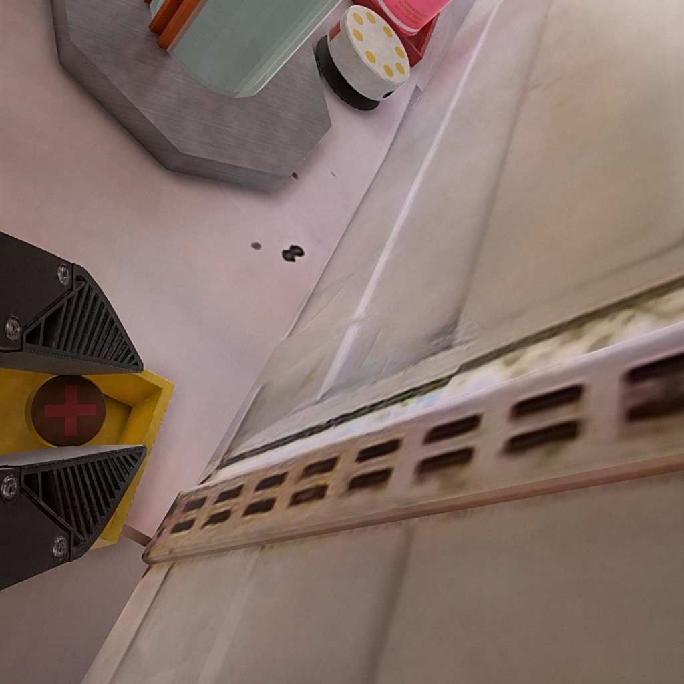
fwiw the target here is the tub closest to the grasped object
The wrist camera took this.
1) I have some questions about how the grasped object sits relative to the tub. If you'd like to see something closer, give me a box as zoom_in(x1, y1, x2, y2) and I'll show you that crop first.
zoom_in(0, 260, 400, 660)
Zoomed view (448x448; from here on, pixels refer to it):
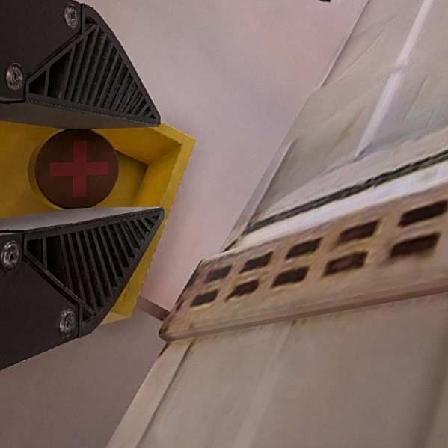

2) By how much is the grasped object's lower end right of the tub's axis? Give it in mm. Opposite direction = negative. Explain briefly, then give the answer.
Leading end at (70, 169), tub at (74, 182)
Gap along the axis ≈ 4.4 mm
Pushed straight in, it lands at (65, 173)
Its miss has a component of 11.0 px left
Scale that way ≈ 3.61 px/mm
Offset = 11.0 / 3.61 = 3.0 mm
=> -3.0

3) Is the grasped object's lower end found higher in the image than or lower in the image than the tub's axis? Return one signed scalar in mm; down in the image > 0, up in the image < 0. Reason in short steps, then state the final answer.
Leading end at (70, 169), tub at (74, 182)
Gap along the axis ≈ 4.4 mm
Pushed straight in, it lands at (65, 173)
Its miss has a component of 7.6 px up in the image
Scale that way ≈ 3.36 px/mm
Offset = 7.6 / 3.36 = 2.3 mm
=> -2.3

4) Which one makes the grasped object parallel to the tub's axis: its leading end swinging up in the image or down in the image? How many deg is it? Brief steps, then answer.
Leading end at (70, 169)
10 mm back along its center line: (83, 168)
If it were straight, that would be at (82, 160)
The difference has a component of 7.3 px down in the image
At about 3.51 px/mm, that's 7.3 / 3.51 = 2.1 mm
Its tail end leans asin(2.1 / 10) = 12° that way, so its leading end points up in the image
=> down, 12°

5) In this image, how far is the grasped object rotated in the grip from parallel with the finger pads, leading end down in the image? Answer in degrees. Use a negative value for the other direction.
0

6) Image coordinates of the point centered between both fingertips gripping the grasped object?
(115, 167)

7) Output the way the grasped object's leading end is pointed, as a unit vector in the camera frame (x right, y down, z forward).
[-0.69, 0.11, 0.71]

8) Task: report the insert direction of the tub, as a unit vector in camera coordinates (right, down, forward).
[-0.65, 0.33, 0.69]

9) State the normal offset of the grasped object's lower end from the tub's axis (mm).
3.8 mm
